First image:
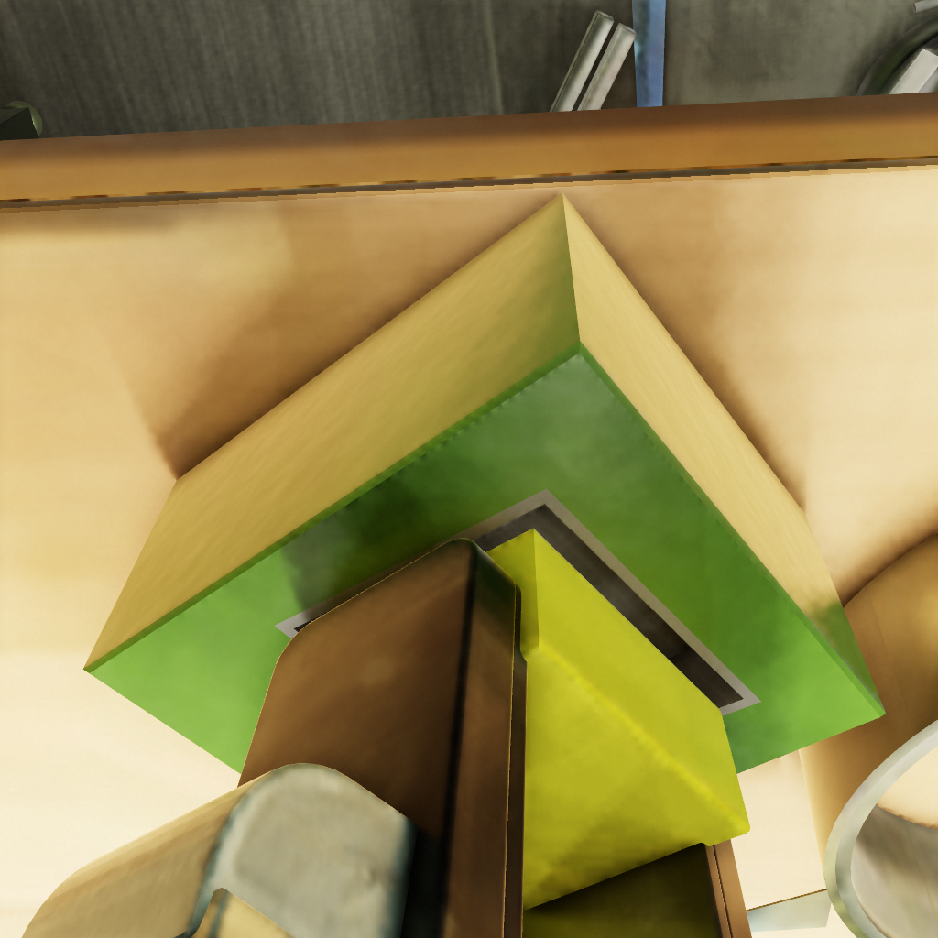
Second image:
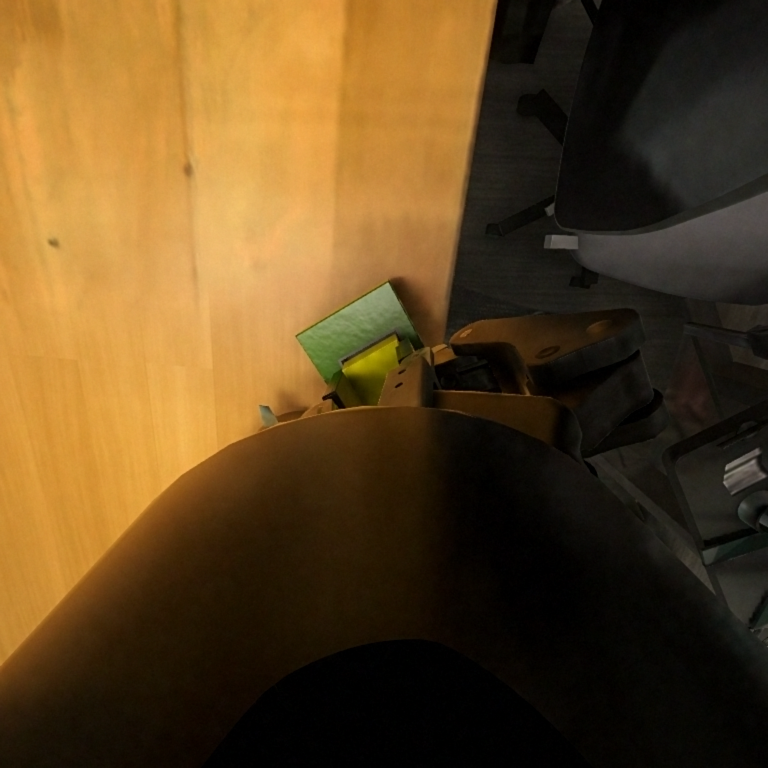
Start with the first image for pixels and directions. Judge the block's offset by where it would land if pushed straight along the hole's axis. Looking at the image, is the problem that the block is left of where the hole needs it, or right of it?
It's left of it.

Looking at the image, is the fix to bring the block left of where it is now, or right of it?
The fix is to bring it right.

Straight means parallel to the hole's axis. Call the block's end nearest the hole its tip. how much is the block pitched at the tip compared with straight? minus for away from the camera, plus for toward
-2.1°

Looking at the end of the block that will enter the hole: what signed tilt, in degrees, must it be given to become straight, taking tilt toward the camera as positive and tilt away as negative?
2.1°
